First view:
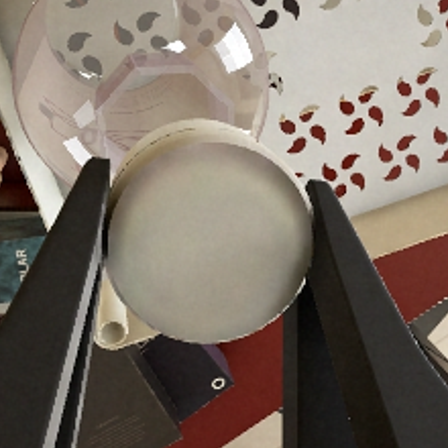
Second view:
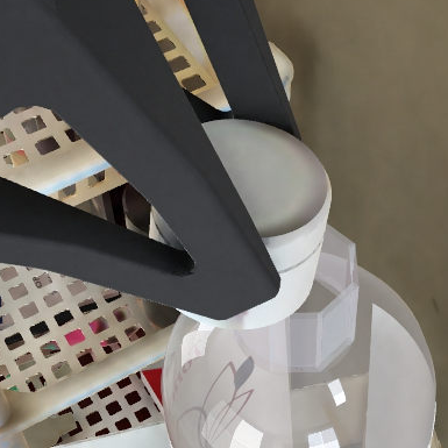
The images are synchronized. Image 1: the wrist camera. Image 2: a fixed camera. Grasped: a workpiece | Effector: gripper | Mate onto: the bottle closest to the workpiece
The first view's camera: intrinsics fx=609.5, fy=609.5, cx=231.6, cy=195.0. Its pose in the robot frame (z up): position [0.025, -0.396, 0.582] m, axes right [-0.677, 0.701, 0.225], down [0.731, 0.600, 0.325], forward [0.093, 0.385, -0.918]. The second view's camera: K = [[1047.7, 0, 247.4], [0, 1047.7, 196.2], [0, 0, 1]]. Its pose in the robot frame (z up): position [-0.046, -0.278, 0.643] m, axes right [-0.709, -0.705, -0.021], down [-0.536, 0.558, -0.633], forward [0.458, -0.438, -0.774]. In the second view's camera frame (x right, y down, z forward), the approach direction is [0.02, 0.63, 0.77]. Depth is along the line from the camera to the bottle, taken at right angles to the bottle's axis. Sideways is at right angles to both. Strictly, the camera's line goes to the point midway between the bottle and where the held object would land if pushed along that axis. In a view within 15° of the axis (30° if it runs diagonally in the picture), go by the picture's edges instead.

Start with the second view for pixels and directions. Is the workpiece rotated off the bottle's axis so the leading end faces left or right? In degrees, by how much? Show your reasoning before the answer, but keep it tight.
Leading end at (231, 262)
20 mm back along its center line: (246, 189)
If it were straight, that would be at (227, 196)
The difference has a component of 18.3 px right
At about 5.64 px/mm, that's 18.3 / 5.64 = 3.2 mm
Its tail end leans asin(3.2 / 20) = 9° that way, so its leading end points left
Answer: left, 9°

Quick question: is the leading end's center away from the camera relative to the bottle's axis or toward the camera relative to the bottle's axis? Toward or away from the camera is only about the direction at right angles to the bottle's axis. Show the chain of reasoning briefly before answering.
The second view: leading end at (231, 262), bottle at (293, 265)
The first view: leading end at (198, 207), bottle at (168, 135)
Let g be the gap along the axis, d the offset away from the second view's camera, and s the offset to the right in the second view
s ≈ -12.2 mm
In the second view it looks 0.3 mm out along the axis: 0.58 g + 0.81 d + 0.04 s = 0.3
In the first view it looks -1.6 mm across the axis (right is positive): -0.91 d + 0.42 s = -1.6
Solving: g = 6.8 mm, d = -3.9 mm
Answer: toward

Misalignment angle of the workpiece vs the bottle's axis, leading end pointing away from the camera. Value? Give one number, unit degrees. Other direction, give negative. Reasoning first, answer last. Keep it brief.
Leading end at (231, 262)
20 mm back along its center line: (246, 189)
If it were straight, that would be at (227, 196)
The difference has a component of 8.1 px away from the camera
At about 4.35 px/mm, that's 8.1 / 4.35 = 1.9 mm
Its tail end leans asin(1.9 / 20) = 5° that way, so its leading end points toward the camera
Answer: -5

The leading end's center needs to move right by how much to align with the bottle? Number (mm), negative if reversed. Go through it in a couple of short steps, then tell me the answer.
Leading end at (231, 262), bottle at (293, 265)
Gap along the axis ≈ 6.7 mm
Pushed straight on, it lands at (232, 282)
Its miss has a component of 61.6 px left
Scale that way ≈ 5.06 px/mm
Offset = 61.6 / 5.06 = 12.2 mm
Answer: 12.2
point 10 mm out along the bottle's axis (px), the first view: (176, 149)
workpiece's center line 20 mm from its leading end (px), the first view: (208, 233)
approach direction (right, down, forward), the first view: [-0.23, -0.33, 0.92]
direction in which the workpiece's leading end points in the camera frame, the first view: [-0.13, -0.18, 0.98]
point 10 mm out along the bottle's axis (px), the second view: (294, 235)
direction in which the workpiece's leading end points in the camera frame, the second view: [-0.14, 0.70, 0.70]
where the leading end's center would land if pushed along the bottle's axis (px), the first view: (192, 195)

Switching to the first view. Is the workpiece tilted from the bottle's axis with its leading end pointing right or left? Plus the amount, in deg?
right, 1°
